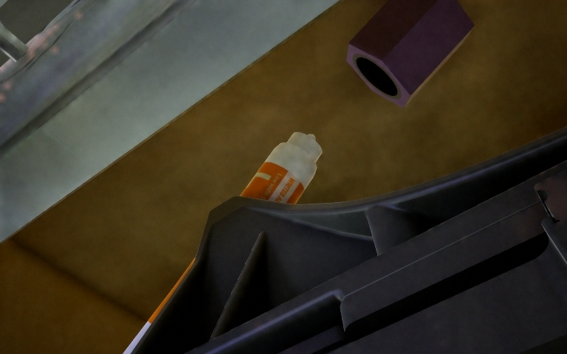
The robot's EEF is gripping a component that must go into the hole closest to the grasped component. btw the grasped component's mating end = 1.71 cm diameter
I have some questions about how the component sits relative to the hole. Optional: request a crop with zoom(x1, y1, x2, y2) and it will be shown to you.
zoom(210, 0, 470, 260)
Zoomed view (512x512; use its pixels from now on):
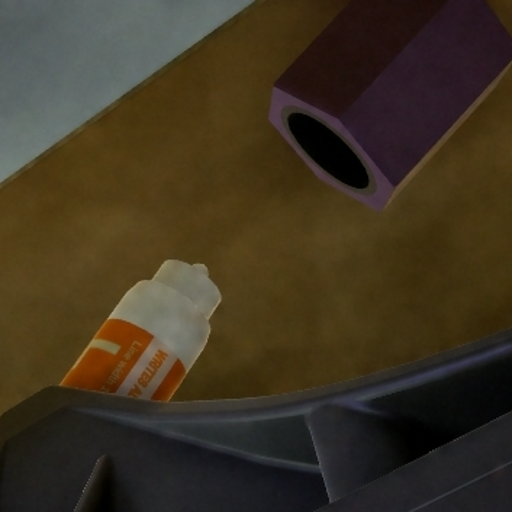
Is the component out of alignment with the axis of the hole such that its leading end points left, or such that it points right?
Left
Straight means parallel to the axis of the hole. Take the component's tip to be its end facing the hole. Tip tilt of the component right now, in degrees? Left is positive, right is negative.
+7°
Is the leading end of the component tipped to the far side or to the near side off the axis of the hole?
Far side
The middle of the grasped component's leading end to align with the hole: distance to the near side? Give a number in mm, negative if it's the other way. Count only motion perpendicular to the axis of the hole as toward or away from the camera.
-11
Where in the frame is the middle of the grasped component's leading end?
(203,265)
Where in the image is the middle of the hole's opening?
(327,151)
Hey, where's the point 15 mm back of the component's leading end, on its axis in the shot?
(159,328)
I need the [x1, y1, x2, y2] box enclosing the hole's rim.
[287, 112, 368, 188]
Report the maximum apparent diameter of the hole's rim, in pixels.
106
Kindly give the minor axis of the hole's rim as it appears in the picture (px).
34
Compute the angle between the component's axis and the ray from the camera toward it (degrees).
65
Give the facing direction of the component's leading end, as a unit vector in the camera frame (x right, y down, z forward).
[0.54, -0.77, 0.33]
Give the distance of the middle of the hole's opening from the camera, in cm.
20.8 cm
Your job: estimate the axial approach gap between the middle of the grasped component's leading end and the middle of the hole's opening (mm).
35
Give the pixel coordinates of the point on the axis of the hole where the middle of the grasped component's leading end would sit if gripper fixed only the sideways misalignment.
(207,281)
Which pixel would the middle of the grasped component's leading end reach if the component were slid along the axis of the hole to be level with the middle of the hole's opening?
(330,128)
